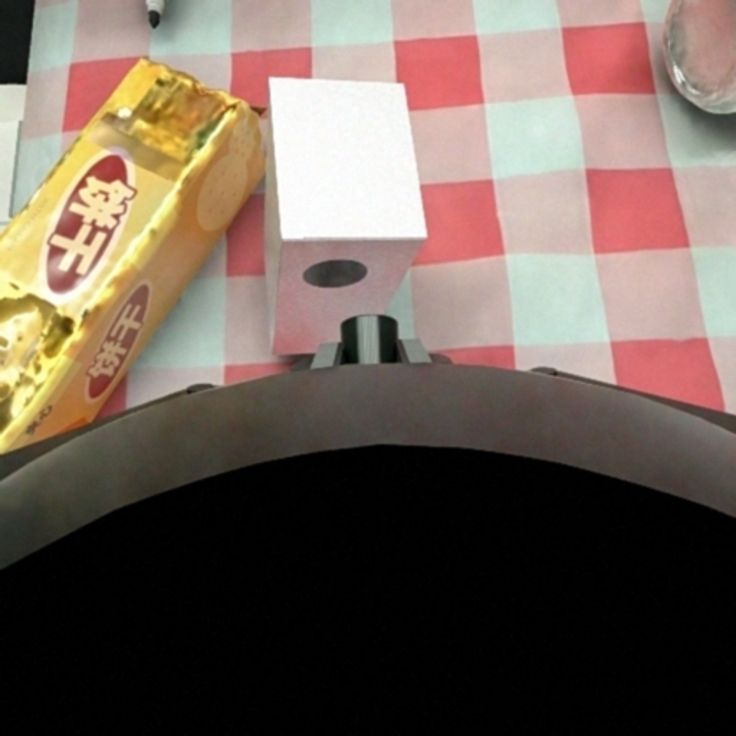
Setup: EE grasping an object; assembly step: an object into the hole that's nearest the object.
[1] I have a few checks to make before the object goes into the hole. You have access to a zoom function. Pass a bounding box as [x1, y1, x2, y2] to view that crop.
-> [290, 210, 480, 400]
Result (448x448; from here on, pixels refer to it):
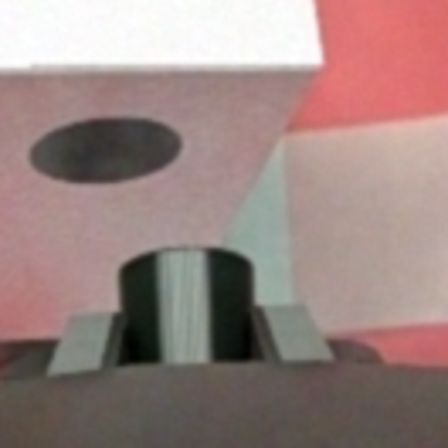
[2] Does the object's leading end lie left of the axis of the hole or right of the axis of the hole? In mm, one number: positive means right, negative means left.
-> 8.0
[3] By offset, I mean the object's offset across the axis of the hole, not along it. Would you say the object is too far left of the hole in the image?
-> No
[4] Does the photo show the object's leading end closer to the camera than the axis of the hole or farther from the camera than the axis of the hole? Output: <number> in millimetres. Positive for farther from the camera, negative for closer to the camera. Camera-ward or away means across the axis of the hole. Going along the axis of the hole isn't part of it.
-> -3.7
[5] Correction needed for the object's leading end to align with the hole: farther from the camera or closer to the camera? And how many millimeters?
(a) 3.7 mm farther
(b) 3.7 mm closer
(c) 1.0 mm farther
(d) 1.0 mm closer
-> a
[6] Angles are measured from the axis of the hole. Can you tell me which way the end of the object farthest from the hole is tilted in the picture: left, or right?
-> Left
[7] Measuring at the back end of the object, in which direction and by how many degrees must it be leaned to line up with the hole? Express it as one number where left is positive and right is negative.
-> -4°
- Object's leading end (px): (185, 269)
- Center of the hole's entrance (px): (106, 152)
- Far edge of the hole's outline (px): (111, 183)
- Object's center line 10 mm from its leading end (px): (189, 351)
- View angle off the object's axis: 70°
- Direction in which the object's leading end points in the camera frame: [-0.05, -0.96, 0.27]
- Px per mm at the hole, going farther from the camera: 3.4
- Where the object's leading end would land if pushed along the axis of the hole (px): (169, 132)
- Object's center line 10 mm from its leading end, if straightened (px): (195, 350)
